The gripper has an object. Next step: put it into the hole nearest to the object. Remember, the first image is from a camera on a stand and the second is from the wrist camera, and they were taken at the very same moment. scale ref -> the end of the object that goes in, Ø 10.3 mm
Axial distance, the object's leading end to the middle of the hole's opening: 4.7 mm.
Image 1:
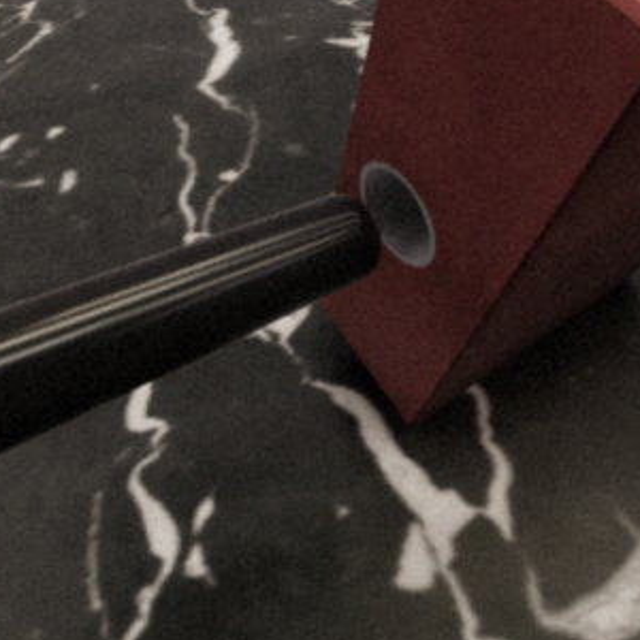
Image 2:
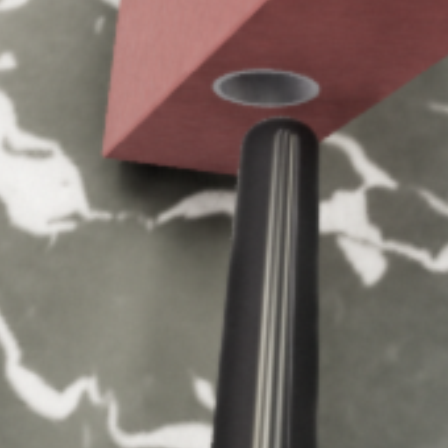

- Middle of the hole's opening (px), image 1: [395, 214]
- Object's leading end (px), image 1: [370, 226]
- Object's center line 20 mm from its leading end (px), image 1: [193, 300]
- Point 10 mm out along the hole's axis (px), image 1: [319, 256]
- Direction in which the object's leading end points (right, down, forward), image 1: [0.85, -0.30, 0.43]
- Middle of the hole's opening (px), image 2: [266, 88]
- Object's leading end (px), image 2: [281, 121]
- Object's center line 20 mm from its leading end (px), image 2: [273, 293]
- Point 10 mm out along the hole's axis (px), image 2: [262, 171]
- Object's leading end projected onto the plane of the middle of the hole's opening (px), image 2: [283, 82]
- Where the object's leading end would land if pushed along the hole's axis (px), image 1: [406, 207]

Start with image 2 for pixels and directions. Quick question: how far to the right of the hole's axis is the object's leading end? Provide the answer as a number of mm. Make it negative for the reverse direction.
+2.0

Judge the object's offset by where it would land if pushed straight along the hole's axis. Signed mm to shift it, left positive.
2.0 mm

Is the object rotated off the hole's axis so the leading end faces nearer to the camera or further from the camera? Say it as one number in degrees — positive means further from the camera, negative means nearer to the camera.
+7

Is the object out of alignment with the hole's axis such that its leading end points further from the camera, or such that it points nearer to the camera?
Further

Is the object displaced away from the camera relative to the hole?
No

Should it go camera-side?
No.

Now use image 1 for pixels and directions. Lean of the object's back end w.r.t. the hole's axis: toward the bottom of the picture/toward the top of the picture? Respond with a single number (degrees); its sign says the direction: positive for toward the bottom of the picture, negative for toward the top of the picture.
-5
